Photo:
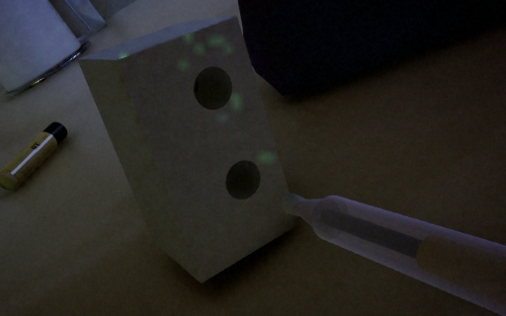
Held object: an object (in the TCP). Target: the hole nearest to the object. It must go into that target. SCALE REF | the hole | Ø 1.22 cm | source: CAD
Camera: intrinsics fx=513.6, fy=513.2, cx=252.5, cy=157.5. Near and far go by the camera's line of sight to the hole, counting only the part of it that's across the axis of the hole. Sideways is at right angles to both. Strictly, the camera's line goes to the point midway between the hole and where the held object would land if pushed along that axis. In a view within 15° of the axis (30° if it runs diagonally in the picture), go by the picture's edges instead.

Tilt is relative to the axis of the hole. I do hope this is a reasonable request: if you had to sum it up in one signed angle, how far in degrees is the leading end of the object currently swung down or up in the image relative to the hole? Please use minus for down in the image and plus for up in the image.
-2°
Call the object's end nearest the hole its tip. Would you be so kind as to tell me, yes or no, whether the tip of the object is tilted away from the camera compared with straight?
Yes
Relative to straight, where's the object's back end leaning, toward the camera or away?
It's leaning toward the camera.
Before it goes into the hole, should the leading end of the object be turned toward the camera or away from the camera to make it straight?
toward
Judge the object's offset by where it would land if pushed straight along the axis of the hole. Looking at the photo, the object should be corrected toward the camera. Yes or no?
No
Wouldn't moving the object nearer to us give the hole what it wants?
No
